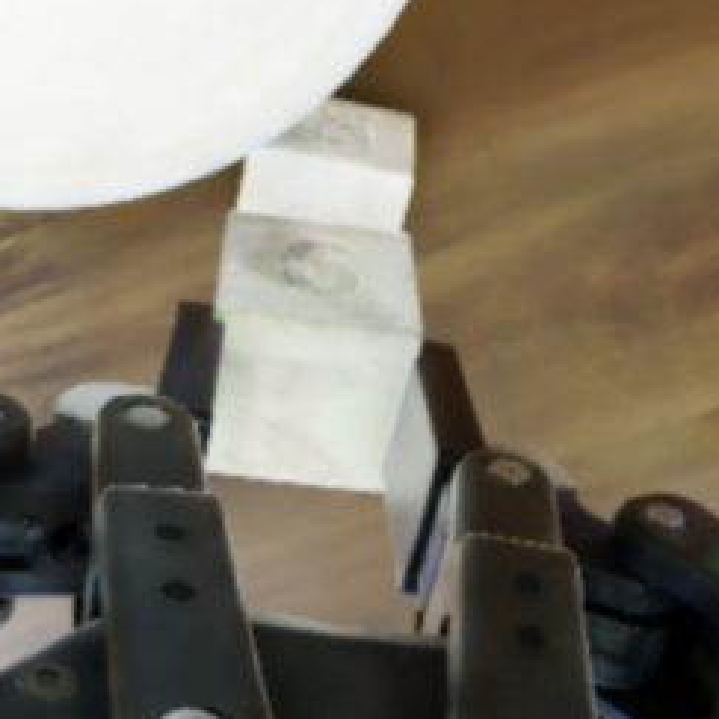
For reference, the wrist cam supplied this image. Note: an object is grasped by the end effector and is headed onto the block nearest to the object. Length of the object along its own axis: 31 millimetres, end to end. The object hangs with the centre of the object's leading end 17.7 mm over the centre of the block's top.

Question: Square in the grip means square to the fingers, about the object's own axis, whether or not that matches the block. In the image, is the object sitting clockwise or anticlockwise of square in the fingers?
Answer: anticlockwise
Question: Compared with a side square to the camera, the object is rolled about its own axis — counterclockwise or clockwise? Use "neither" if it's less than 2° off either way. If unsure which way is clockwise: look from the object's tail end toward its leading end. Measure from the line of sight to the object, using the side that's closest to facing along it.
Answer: clockwise
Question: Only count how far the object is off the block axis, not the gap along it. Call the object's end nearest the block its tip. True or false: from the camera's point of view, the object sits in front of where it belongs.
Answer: False
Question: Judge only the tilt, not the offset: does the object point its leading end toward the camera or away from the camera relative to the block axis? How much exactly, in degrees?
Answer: 1° away
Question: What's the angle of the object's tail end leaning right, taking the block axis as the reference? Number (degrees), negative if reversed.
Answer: 4
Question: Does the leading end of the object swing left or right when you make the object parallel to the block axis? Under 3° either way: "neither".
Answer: right
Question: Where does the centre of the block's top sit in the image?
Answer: (315, 233)
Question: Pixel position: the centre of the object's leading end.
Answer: (307, 297)
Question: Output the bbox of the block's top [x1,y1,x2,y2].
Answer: [220, 141, 416, 319]
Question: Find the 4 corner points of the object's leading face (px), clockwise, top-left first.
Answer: (226, 206), (411, 230), (381, 381), (208, 359)
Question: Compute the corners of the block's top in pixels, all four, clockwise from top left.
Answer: (248, 141), (416, 177), (379, 319), (220, 285)
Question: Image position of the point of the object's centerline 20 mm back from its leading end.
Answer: (304, 364)
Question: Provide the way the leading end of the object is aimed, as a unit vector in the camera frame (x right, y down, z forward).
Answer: [0.02, -0.43, 0.90]
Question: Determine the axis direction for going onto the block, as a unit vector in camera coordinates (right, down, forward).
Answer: [0.09, -0.43, 0.90]
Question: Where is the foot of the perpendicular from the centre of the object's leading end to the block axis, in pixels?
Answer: (306, 283)
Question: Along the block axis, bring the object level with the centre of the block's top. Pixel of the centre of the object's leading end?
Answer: (315, 246)
